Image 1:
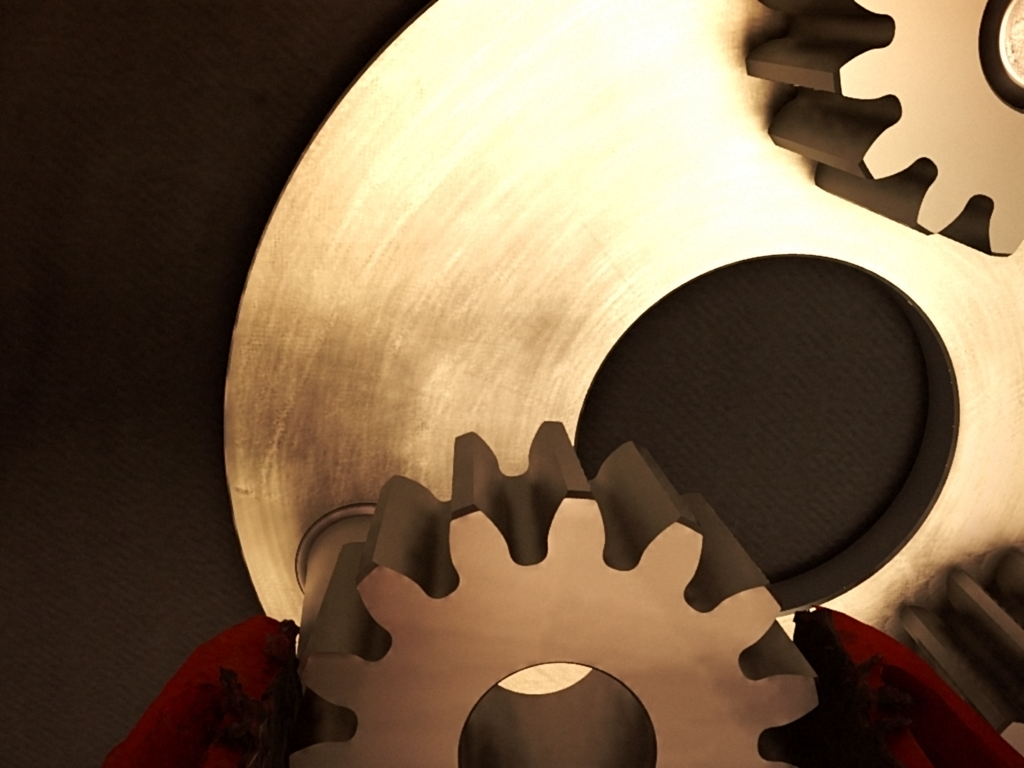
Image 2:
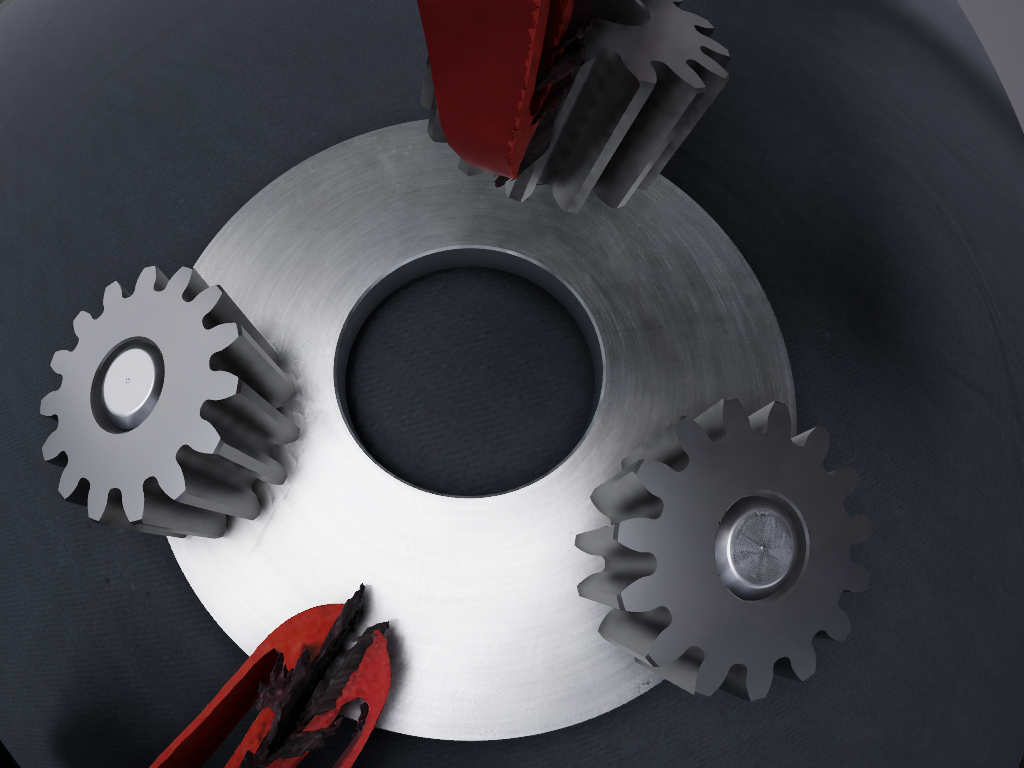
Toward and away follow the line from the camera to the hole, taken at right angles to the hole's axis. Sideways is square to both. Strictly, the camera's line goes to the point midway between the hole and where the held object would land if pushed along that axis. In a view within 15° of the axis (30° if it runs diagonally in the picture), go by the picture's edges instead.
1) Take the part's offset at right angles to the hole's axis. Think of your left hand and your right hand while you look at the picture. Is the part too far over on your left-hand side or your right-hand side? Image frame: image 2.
It's too far over on the right-hand side.

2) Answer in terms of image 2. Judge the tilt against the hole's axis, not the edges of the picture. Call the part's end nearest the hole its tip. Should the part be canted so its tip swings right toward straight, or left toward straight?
Right

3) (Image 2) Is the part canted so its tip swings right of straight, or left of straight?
Left

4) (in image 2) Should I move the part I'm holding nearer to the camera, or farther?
I should move it nearer.

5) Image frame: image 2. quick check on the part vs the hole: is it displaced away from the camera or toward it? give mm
away from the camera, 33 mm
